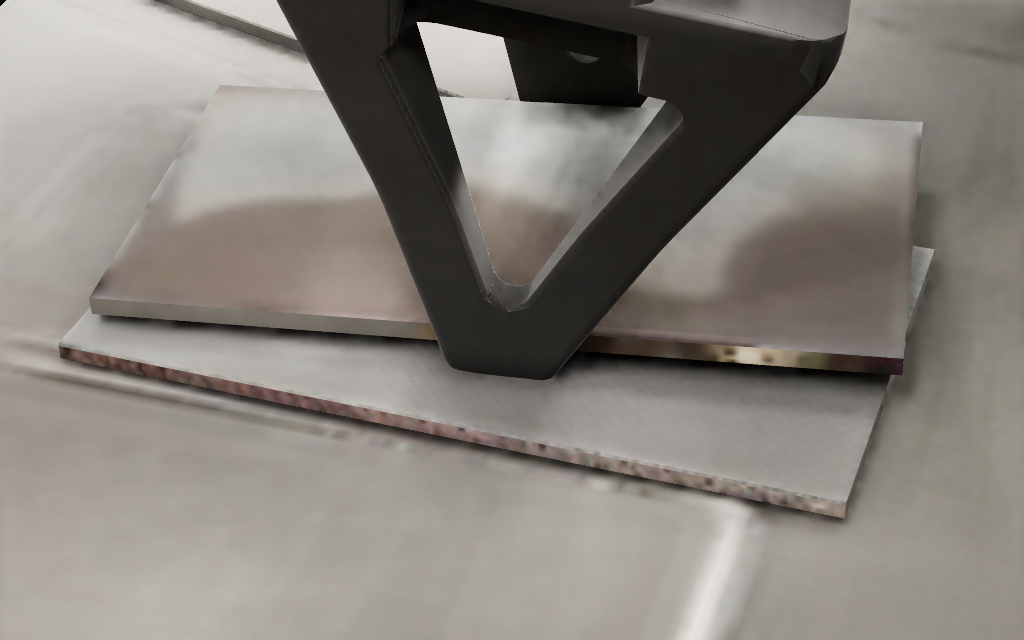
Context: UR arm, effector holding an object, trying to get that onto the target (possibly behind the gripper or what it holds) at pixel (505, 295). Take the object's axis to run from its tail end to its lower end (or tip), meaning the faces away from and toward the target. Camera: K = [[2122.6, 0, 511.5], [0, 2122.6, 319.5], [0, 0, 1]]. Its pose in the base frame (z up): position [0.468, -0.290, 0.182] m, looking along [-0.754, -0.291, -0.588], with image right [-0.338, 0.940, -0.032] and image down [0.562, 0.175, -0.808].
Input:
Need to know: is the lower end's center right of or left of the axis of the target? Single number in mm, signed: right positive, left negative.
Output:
3

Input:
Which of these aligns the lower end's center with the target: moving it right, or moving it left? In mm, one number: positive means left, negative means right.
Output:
3

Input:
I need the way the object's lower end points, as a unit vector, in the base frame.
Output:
[0.00, 0.01, -1.00]

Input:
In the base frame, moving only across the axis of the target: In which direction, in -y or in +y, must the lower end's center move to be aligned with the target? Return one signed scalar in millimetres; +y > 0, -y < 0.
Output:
2

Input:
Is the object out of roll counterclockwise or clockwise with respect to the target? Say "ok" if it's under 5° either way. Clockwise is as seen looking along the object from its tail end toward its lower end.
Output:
counterclockwise

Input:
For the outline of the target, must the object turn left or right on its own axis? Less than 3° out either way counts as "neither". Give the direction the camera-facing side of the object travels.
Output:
left

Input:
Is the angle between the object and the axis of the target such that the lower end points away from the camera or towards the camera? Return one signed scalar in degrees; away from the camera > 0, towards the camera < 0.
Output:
0

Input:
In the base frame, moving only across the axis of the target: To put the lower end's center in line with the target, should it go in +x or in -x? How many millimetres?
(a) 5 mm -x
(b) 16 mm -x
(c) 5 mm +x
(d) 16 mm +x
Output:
d

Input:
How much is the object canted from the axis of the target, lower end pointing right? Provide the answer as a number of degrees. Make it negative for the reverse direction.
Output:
1

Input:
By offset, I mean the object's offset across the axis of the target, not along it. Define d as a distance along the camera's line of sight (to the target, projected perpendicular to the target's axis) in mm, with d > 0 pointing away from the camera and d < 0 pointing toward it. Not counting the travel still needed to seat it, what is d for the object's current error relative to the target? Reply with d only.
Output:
15

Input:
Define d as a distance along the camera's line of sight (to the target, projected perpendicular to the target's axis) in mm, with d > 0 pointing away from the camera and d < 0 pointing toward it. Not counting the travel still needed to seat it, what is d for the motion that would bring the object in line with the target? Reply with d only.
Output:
-15

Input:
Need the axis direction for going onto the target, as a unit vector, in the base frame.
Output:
[0.00, 0.00, -1.00]

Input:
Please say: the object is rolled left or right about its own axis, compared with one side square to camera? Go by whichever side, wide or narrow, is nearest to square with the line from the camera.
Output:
left
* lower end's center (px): (526, 221)
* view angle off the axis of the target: 55°
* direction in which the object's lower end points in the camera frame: [0.04, 0.81, 0.58]
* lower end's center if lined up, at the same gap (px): (504, 280)
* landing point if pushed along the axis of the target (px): (526, 235)
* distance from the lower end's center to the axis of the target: 16 mm
